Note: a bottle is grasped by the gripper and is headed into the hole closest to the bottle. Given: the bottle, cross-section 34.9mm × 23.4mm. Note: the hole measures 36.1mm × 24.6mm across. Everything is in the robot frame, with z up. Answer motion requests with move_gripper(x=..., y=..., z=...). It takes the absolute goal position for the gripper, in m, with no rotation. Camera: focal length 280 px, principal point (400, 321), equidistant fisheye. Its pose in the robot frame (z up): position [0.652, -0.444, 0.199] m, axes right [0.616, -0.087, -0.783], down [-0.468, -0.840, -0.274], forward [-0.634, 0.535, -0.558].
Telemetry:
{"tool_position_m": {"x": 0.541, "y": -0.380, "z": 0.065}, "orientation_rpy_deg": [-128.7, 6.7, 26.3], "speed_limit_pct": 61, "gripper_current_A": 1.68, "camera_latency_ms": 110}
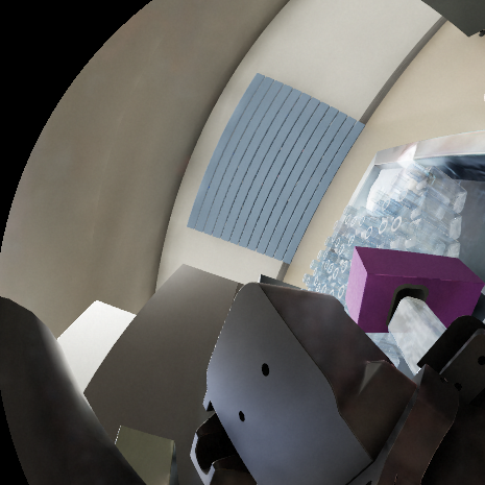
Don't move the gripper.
move_gripper(x=0.541, y=-0.380, z=0.065)
